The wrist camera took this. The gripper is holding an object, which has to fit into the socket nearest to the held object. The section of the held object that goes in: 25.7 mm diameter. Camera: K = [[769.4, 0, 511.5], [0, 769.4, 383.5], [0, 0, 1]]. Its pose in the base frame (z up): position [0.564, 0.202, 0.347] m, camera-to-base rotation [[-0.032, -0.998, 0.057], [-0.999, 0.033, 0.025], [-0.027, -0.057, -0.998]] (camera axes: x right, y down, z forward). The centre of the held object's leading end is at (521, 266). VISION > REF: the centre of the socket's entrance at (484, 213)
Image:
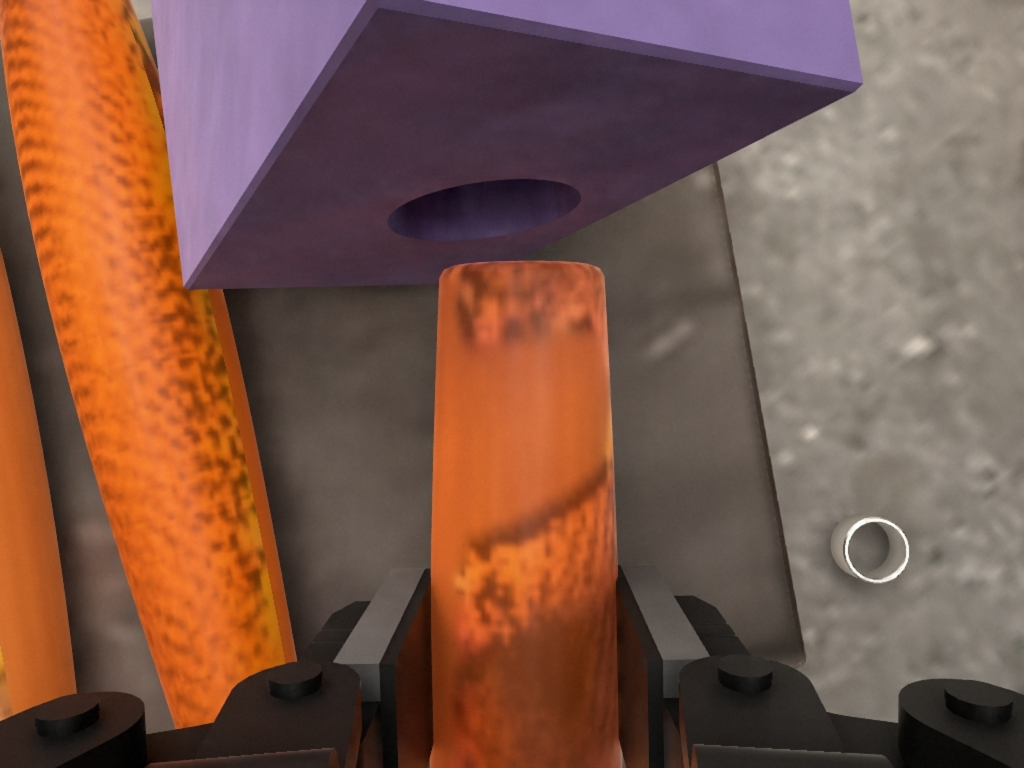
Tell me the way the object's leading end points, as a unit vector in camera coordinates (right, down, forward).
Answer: [-0.01, -1.00, -0.08]
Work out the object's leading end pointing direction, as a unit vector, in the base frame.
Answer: [0.99, -0.03, 0.14]
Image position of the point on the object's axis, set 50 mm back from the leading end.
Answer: (524, 619)
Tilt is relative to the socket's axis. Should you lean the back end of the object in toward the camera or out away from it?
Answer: toward
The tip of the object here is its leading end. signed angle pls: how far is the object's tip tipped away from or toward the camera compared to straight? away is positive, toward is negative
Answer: -8°
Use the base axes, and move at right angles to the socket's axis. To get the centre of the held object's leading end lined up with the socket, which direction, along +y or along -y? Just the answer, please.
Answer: +y
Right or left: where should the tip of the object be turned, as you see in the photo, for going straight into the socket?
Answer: left
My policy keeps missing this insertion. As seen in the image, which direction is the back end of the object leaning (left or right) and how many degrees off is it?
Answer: Left, 8 degrees
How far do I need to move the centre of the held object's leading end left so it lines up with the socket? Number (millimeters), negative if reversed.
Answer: 4
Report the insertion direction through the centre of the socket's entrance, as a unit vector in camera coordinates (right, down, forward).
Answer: [-0.14, -0.99, 0.06]
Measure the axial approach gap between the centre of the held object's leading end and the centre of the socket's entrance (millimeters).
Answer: 9 mm
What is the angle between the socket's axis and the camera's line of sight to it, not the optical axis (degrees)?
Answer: 74 degrees
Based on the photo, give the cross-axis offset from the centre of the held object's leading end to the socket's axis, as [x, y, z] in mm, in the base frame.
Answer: [-0.4, 4.0, -2.5]
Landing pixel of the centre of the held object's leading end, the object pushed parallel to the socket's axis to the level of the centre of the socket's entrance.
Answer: (512, 204)
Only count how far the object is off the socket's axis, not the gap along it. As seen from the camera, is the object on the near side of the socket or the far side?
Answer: near
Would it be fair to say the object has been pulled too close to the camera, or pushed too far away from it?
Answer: pulled
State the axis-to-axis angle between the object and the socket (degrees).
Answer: 11 degrees
